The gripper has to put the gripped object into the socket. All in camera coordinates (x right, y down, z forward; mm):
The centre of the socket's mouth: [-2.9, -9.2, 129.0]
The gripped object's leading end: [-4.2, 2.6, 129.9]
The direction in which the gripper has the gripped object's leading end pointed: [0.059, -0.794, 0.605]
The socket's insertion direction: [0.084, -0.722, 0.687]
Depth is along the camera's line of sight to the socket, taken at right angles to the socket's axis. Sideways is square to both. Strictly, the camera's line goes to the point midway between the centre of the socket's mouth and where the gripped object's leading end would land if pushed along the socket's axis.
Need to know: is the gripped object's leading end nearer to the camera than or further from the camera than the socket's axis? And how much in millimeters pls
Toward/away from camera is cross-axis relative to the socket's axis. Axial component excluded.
8.8 mm further
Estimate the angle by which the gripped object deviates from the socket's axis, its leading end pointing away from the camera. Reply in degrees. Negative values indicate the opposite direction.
-6
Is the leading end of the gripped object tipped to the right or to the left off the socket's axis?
Left
